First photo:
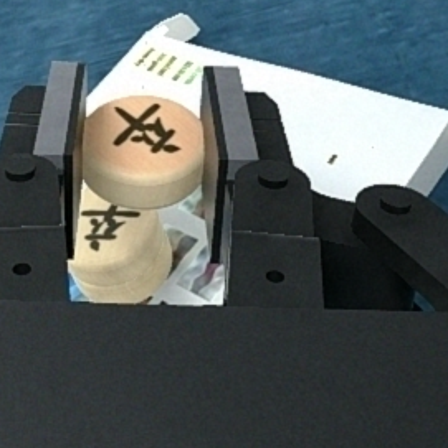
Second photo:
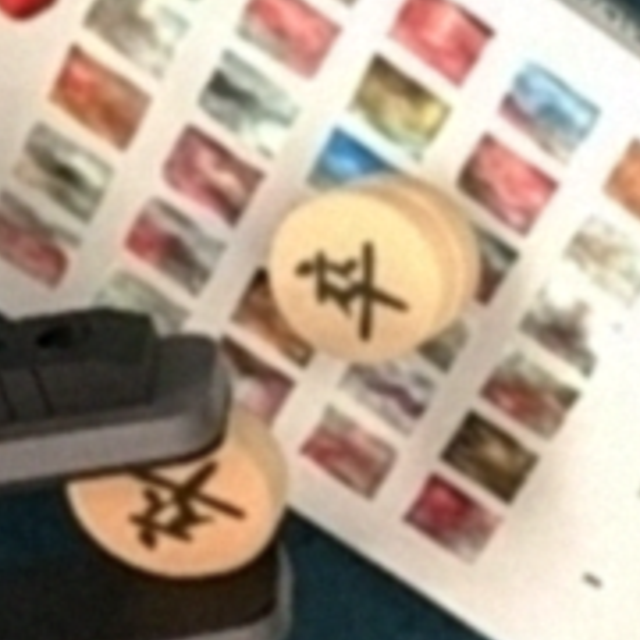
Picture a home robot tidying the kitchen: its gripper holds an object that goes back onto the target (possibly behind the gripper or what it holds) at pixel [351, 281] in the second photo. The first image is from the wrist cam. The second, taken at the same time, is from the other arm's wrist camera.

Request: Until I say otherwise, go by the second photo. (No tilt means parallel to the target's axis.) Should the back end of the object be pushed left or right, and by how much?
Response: Left, 7.3°

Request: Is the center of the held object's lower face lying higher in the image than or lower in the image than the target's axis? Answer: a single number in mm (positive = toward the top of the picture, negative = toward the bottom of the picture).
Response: -17.2

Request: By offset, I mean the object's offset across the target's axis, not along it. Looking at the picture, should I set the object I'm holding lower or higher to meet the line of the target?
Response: higher

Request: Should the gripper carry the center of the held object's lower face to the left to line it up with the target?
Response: No

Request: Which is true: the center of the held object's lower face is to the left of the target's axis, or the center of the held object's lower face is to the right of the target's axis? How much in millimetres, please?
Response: Left, 11.7 mm

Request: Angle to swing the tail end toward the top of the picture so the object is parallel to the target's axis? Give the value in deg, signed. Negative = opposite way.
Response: 14.8
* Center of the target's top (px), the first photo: [103, 221]
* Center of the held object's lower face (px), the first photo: [141, 168]
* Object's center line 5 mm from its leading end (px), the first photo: [142, 150]
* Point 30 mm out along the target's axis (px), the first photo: [67, 141]
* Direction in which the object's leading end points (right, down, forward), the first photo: [-0.01, 0.75, 0.66]
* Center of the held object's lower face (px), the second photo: [191, 461]
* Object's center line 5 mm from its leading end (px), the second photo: [180, 482]
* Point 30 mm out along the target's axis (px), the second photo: [264, 331]
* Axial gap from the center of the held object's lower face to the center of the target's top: 31.8 mm
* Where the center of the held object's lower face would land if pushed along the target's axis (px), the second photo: [289, 395]
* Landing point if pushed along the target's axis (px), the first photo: [174, 255]

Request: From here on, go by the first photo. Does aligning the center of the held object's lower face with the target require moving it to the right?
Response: No

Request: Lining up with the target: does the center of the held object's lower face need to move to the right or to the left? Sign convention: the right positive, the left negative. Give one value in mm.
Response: -12.1

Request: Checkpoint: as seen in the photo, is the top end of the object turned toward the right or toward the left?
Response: right

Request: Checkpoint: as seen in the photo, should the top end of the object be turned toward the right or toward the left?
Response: left
